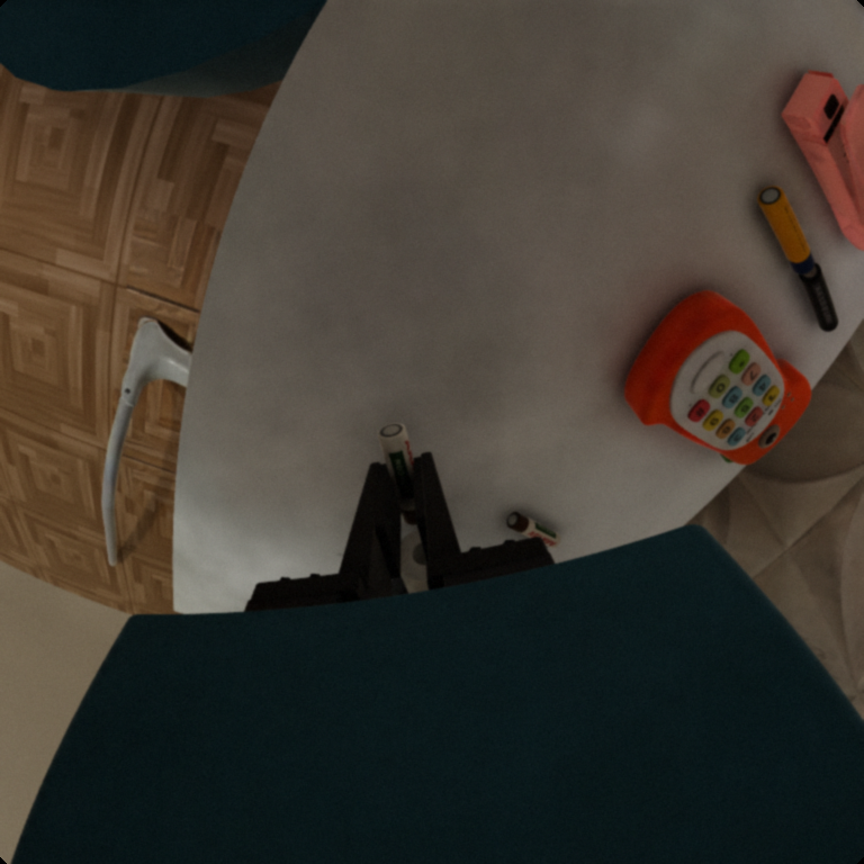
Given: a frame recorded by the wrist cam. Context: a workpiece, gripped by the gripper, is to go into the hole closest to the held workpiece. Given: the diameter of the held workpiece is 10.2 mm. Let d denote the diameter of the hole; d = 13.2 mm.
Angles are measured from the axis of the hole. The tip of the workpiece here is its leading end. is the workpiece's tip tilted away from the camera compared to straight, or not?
no
